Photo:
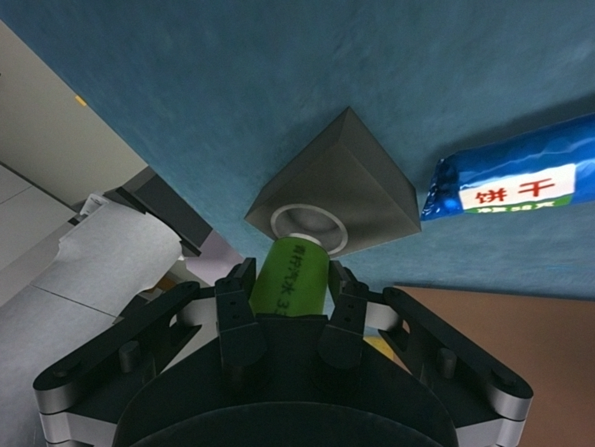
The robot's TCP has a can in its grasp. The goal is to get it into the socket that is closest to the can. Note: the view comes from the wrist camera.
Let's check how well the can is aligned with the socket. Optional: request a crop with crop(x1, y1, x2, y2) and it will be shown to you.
crop(200, 120, 390, 310)
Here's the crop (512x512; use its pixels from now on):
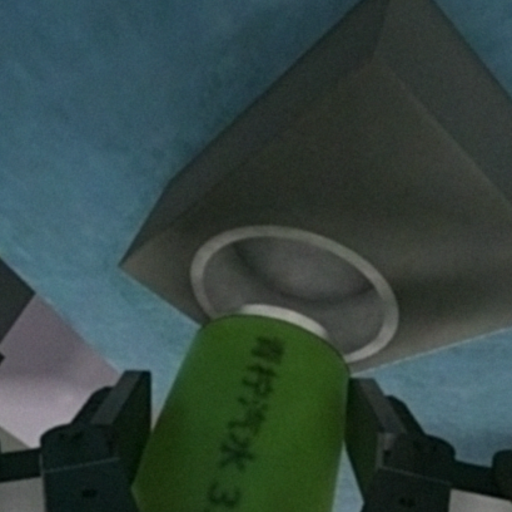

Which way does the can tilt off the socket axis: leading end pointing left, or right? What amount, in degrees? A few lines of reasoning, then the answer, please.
Leading end at [274, 353]
50 mm back along its center line: [232, 496]
If it were straight, that would be at [227, 499]
The difference has a component of 3.4 px right
At about 3.59 px/mm, that's 3.4 / 3.59 = 0.9 mm
Its tail end leans asin(0.9 / 50) = 1° that way, so its leading end points left
Answer: left, 1 deg

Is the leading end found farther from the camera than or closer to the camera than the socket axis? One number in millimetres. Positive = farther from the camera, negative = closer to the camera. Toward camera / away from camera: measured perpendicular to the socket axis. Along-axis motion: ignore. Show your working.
Leading end at [274, 353], socket at [290, 304]
Gap along the axis ≈ 6.5 mm
Pushed straight in, it lands at [278, 337]
Its miss has a component of 35.7 px farther from the camera
Scale that way ≈ 1.7 px/mm
Offset = 35.7 / 1.7 = 21.0 mm
Answer: 21.0

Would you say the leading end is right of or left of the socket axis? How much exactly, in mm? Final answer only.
left, 0.2 mm

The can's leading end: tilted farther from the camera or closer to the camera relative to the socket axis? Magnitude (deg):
farther, 5 deg

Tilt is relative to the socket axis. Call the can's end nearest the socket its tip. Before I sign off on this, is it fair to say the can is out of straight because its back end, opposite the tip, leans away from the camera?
No

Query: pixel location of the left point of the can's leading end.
[204, 332]

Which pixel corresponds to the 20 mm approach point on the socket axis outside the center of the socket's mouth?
[273, 356]

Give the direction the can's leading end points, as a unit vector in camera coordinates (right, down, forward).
[0.24, -0.69, 0.68]

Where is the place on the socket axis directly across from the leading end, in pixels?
[285, 320]

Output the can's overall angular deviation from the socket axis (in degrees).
5 deg
